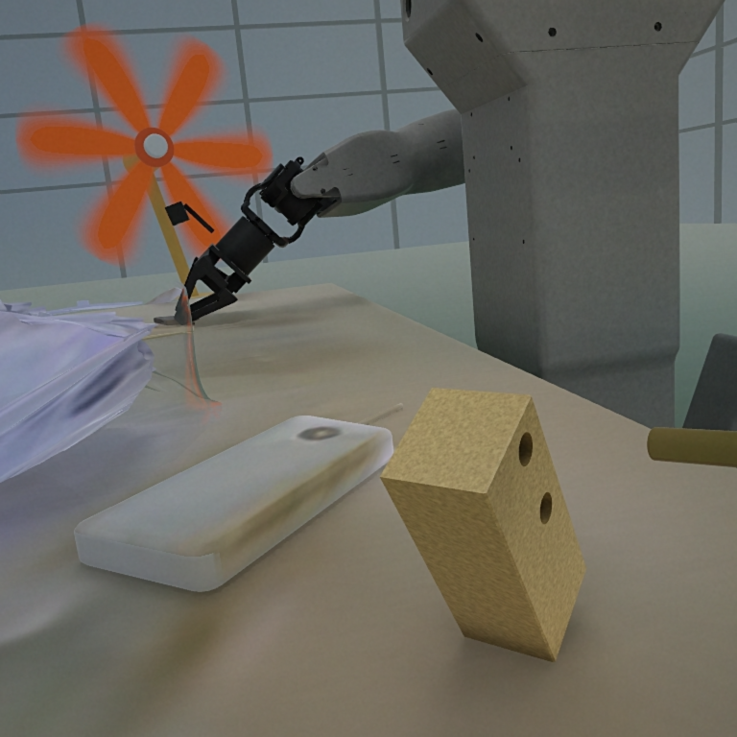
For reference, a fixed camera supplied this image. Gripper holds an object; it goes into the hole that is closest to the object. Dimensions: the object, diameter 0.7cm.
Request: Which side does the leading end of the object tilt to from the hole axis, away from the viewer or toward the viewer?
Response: away

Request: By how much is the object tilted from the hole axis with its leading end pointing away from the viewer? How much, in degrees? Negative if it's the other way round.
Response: +11

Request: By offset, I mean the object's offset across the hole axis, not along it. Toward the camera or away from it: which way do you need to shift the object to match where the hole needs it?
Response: Away

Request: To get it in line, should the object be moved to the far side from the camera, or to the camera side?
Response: To the far side from the camera, 4 mm.

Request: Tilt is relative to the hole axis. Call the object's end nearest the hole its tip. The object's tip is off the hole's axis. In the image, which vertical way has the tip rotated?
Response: Down

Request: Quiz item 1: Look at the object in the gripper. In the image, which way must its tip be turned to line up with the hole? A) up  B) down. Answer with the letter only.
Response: A

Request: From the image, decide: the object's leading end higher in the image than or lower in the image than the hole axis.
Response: higher

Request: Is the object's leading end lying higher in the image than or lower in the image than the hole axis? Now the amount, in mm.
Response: 4 mm higher

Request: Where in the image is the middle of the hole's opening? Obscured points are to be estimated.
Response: (525, 449)

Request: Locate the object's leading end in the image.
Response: (653, 443)

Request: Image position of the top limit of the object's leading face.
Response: (654, 426)

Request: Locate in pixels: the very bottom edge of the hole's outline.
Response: (524, 466)

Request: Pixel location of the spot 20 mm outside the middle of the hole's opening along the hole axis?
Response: (611, 459)

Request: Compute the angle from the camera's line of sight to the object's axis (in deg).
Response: 66

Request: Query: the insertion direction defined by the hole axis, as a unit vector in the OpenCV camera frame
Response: [-0.82, -0.05, 0.57]

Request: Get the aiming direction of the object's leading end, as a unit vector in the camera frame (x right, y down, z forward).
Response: [-0.70, 0.01, 0.71]

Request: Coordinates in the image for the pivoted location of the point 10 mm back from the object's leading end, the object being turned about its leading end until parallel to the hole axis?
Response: (705, 448)

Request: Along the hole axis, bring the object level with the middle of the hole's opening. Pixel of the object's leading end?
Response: (520, 429)

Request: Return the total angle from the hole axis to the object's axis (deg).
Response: 11
